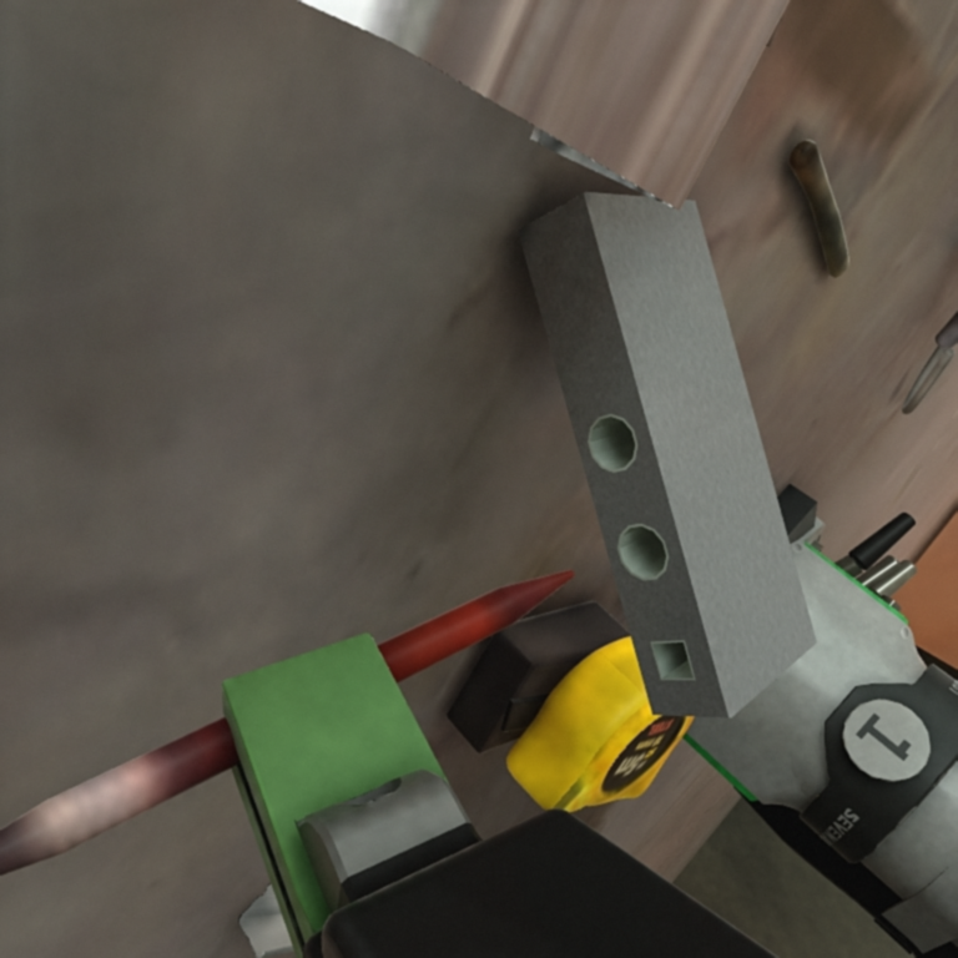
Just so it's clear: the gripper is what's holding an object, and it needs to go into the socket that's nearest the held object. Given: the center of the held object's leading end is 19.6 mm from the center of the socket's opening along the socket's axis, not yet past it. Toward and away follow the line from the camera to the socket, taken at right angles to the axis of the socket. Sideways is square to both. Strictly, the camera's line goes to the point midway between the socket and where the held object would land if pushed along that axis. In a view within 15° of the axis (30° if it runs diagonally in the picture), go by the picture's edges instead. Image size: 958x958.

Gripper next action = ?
Swing the object's tail end 11° toward the camera, pivoting on its leading end. Move the object 2.3 mm down in the image and 2.4 mm toward the camera. Then slide it straight in.
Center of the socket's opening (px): (642, 552)
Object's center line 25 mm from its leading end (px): (472, 622)
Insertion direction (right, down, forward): [0.69, -0.20, 0.70]
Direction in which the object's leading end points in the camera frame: [0.78, -0.29, 0.55]
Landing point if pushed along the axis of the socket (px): (629, 546)
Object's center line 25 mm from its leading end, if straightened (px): (486, 613)
